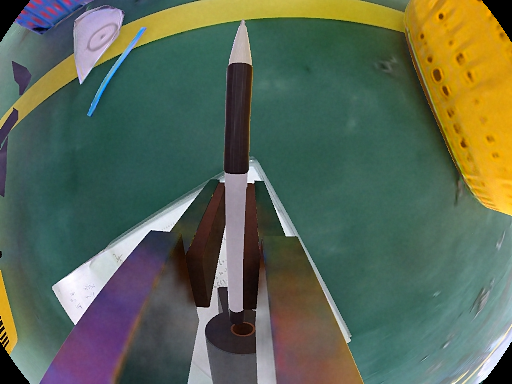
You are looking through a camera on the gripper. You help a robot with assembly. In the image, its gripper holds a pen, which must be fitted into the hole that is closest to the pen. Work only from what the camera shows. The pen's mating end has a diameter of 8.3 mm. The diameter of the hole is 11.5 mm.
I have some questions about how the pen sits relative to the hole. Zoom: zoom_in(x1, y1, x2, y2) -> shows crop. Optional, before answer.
zoom_in(190, 270, 290, 370)
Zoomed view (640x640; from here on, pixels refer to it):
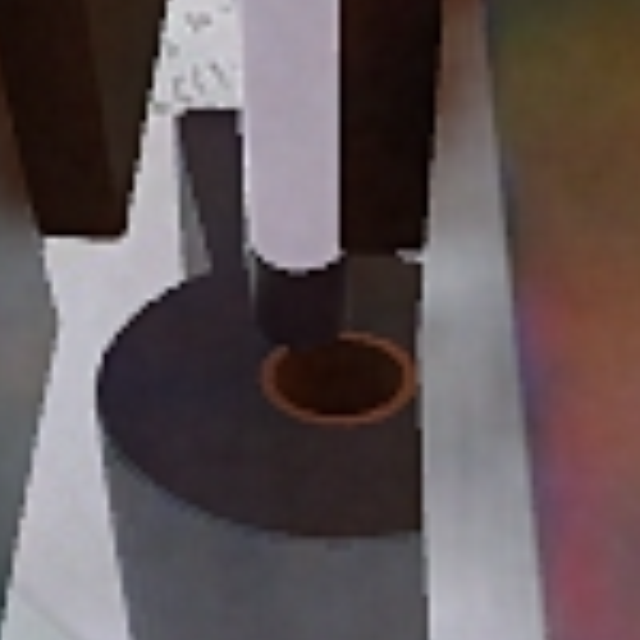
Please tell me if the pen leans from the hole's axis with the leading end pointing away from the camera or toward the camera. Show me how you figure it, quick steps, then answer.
If it were straight, the pen would be seen about 53° from end-on
It's seen about 37° from end-on
Its back end leans 53 - 37 = 16° toward the camera, so its leading end points away from the camera
Final answer: Away
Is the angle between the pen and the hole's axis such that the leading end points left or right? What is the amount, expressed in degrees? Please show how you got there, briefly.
Leading end at (301, 320)
30 mm back along its center line: (295, 72)
If it were straight, that would be at (295, 13)
The difference has a component of 0.5 px right
At about 13.5 px/mm, that's 0.5 / 13.5 = 0.0 mm
Its back end leans asin(0.0 / 30) = 0° that way
Final answer: 0°
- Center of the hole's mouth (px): (338, 376)
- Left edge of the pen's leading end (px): (252, 319)
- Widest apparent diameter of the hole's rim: 132 px
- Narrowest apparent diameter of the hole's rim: 78 px
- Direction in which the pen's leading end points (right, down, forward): [-0.04, 0.96, 0.29]
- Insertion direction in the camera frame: [-0.02, 1.00, 0.02]
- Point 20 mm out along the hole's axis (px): (337, 194)
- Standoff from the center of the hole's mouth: 7.0 mm
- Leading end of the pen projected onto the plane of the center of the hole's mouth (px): (302, 379)
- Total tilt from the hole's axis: 16°
